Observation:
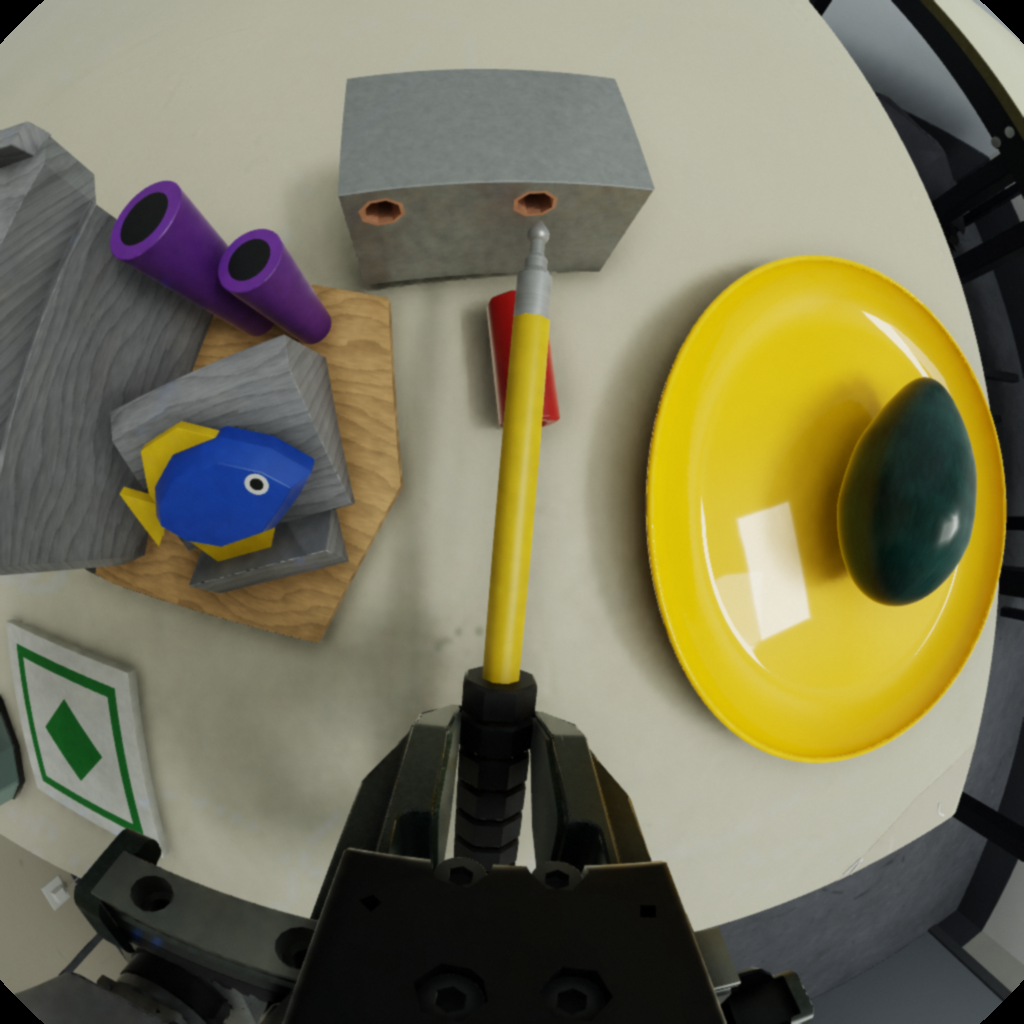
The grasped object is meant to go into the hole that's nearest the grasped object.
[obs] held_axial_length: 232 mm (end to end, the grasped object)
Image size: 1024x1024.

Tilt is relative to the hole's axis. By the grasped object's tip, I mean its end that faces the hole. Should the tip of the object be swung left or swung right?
It should be swung left.

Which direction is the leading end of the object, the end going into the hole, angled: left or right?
right

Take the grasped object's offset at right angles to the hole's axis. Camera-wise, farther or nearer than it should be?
Nearer
